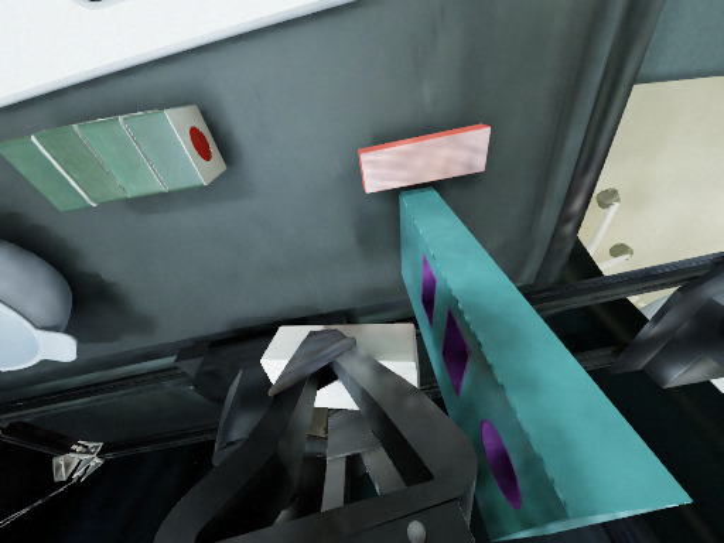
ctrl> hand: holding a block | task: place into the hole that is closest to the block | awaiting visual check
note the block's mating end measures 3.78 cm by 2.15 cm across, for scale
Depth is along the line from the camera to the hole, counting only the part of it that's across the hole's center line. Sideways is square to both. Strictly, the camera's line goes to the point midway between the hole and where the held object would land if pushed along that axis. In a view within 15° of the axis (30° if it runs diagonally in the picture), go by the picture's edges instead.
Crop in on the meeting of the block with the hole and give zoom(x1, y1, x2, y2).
zoom(210, 200, 530, 520)
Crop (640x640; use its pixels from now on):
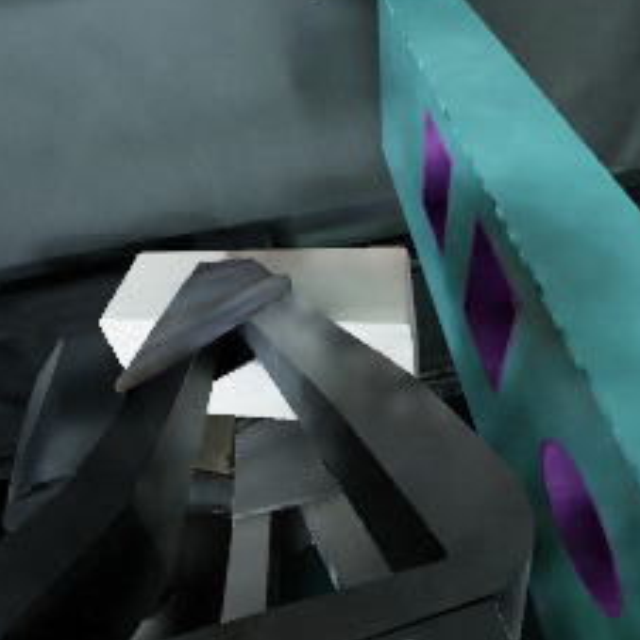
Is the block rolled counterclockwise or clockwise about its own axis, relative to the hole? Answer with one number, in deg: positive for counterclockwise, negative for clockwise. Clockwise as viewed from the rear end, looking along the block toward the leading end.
8.3
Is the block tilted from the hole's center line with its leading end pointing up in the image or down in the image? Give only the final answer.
down
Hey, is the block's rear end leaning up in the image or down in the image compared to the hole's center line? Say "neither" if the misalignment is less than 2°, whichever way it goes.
up
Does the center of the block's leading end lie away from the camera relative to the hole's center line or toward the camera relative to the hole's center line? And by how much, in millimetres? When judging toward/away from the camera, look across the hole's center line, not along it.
Unclear from this view: somewhere between 5.0 mm toward and 6.0 mm away. A closer look or another angle would help.
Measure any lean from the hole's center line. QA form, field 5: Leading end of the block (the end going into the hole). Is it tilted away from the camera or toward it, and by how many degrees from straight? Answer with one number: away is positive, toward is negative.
-8.6°
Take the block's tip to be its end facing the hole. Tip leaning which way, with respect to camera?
Toward the camera.
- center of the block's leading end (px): x=417, y=339
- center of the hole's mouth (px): x=486, y=307
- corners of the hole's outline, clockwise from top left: x=477, y=218, x=518, y=304, x=494, y=390, x=463, y=309
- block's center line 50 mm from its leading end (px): x=215, y=332
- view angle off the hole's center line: 74.2°
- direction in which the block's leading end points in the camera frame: [0.98, -0.05, -0.21]
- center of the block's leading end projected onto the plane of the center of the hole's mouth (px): x=492, y=328
